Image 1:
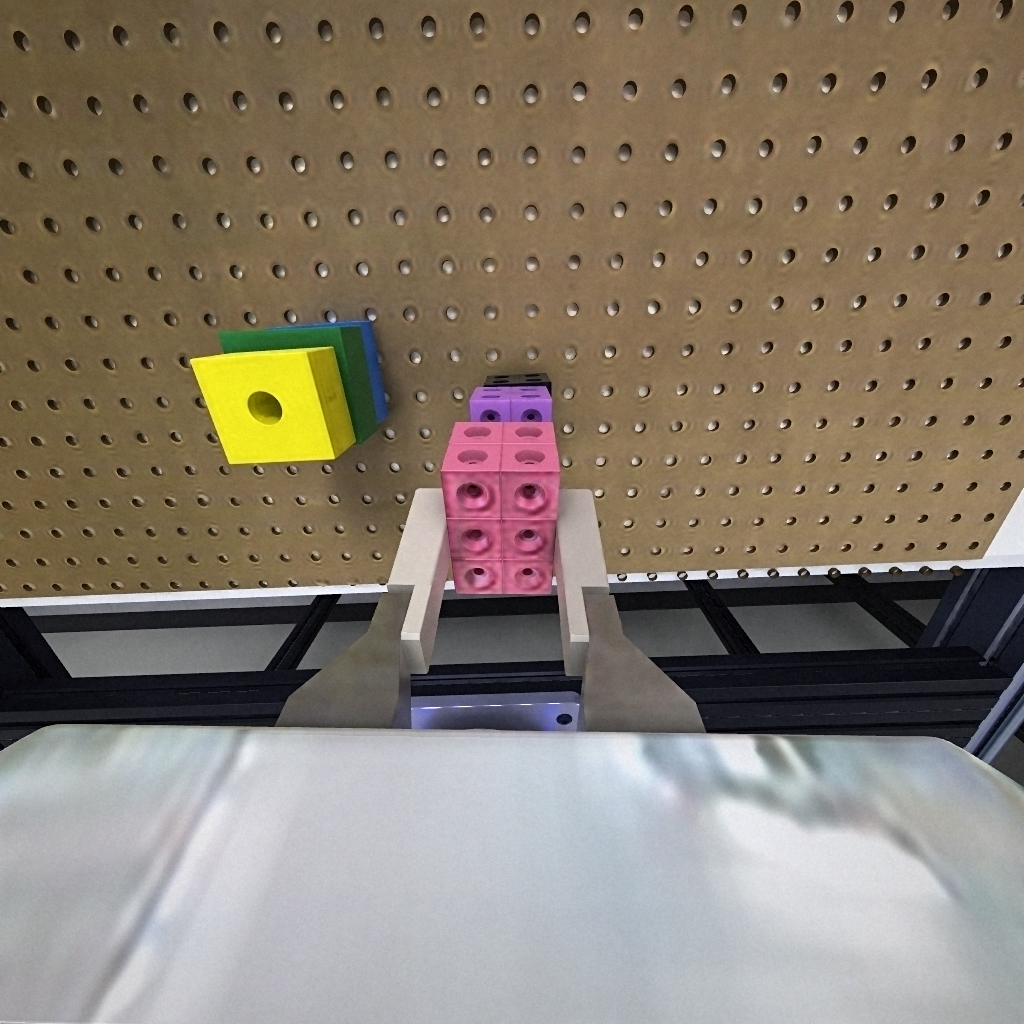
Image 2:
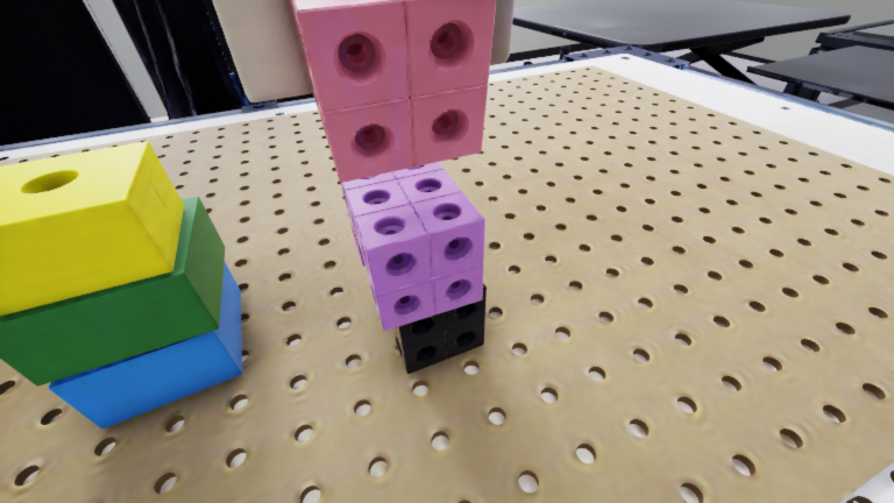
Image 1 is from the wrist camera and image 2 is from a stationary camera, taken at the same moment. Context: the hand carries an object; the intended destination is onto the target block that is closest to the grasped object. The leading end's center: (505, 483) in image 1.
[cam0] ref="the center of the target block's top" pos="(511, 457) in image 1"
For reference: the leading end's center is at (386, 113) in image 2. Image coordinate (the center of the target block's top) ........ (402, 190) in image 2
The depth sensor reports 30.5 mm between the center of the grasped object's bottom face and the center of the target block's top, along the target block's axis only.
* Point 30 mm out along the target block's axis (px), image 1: (510, 478)
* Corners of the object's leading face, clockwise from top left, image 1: (455, 421), (552, 421), (546, 534), (465, 534)
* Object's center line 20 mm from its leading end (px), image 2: (378, 47)
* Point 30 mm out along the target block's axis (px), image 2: (392, 111)
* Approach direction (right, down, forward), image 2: [0.04, 0.77, 0.64]
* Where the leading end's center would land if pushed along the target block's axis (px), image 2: (397, 195)
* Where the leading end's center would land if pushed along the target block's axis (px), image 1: (506, 461)
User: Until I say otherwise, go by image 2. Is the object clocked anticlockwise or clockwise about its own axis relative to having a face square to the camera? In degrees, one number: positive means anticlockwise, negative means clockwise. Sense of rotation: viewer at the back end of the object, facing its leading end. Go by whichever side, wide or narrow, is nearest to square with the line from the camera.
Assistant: 11
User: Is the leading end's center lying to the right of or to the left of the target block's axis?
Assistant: Left
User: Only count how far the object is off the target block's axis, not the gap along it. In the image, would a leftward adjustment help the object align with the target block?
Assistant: No
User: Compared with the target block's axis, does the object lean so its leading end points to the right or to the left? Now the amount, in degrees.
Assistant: 1 deg left
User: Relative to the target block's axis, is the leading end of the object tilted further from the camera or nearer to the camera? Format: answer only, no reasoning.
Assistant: Further
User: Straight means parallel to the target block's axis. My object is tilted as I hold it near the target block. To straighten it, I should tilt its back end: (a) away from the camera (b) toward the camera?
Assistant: a
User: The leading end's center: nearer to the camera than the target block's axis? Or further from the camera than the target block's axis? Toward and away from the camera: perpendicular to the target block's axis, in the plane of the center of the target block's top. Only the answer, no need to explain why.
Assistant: Nearer
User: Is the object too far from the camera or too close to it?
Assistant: Too close to the camera, by 3 mm.
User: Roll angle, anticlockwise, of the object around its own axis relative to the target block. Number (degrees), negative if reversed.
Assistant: -1
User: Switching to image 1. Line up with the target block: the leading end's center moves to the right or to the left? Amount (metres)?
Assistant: 0.003 m right
